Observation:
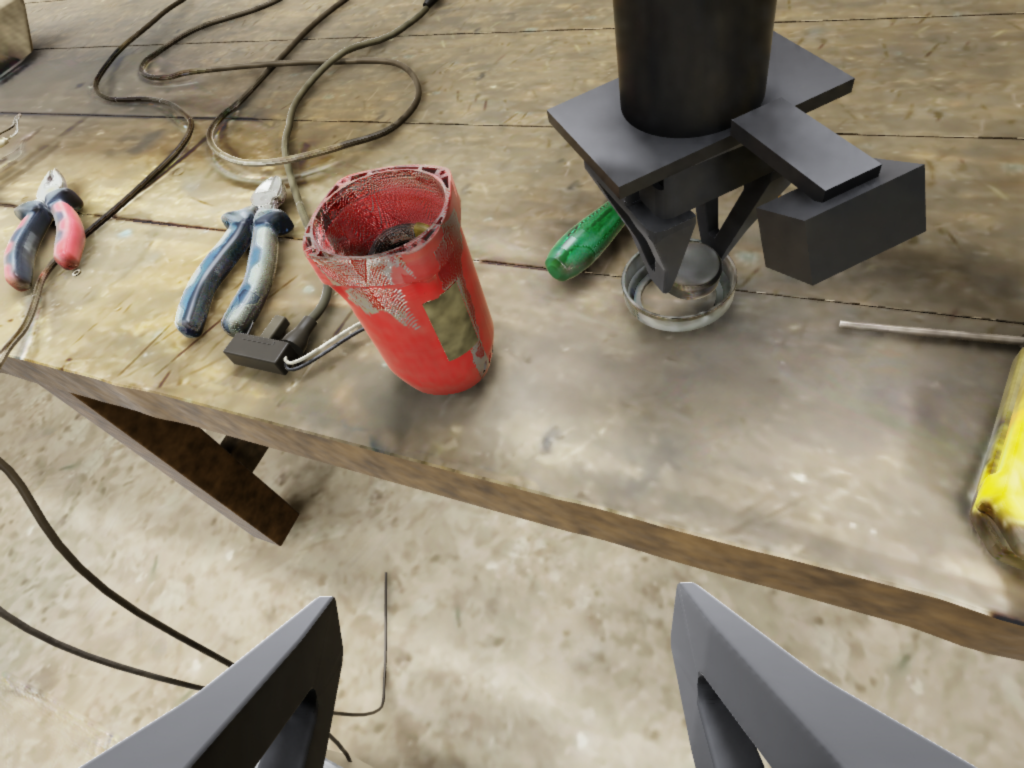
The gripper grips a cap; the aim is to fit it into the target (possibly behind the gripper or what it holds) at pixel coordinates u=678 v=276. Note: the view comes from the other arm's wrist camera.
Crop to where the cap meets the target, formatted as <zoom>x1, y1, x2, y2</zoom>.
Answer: <zoom>530, 160, 810, 440</zoom>
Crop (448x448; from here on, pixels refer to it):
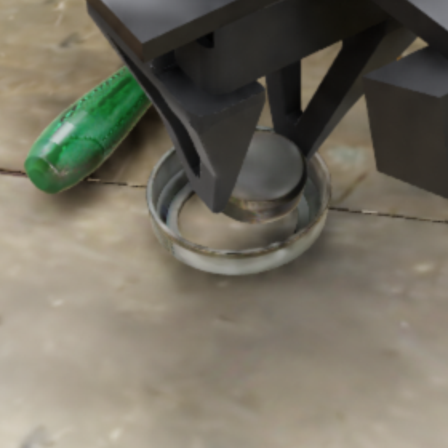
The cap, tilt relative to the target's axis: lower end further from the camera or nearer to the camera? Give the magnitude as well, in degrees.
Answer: 9° further
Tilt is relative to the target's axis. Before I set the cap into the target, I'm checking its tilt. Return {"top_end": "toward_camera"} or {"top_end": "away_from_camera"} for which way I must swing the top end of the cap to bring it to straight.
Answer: {"top_end": "away_from_camera"}
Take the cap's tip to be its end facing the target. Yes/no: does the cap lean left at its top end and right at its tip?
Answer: no
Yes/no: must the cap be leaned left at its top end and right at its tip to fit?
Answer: yes
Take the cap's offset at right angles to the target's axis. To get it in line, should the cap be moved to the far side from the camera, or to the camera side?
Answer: To the far side from the camera, 7 mm.
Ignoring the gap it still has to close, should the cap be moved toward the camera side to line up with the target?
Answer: No
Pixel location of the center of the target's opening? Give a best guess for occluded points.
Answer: (236,185)
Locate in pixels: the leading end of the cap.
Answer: (254,185)
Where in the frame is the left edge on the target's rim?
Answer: (151,188)
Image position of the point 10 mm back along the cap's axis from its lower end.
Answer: (258,167)
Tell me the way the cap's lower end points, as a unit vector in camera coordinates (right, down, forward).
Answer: [0.14, 0.44, 0.89]
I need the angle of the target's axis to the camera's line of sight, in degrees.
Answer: 45
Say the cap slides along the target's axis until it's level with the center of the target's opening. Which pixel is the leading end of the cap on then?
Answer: (254,200)
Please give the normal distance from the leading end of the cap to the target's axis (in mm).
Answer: 9
